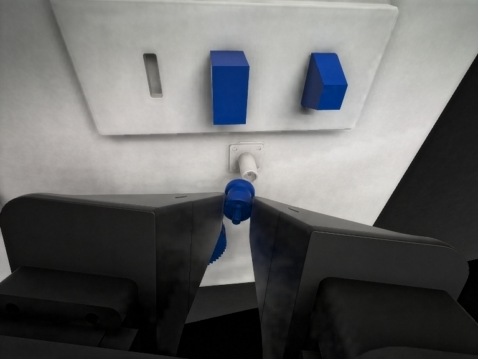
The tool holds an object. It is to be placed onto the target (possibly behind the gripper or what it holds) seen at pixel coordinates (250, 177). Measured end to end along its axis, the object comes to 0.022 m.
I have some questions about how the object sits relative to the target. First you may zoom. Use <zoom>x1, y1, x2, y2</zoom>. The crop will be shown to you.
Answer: <zoom>180, 160, 280, 260</zoom>
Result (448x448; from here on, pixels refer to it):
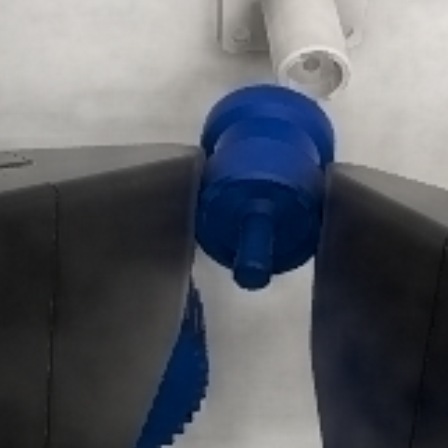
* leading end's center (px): (268, 137)
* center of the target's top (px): (314, 77)
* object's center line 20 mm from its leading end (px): (253, 266)
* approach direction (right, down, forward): [-0.11, -0.67, 0.74]
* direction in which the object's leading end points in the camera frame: [0.08, -0.56, 0.83]
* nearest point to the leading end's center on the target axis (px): (321, 109)
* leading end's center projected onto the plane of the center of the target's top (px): (263, 105)
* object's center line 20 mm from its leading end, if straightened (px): (293, 286)

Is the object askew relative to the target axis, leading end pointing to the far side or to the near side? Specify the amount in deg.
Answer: far side, 10 degrees

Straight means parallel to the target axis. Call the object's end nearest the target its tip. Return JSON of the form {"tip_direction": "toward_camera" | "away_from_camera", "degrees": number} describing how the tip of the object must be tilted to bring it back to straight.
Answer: {"tip_direction": "toward_camera", "degrees": 10}

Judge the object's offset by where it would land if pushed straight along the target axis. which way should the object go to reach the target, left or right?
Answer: right

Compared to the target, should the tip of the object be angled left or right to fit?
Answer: Left.

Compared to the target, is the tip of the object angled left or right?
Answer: Right.

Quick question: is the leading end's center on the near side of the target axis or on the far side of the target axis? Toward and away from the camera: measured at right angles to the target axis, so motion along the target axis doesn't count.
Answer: far side
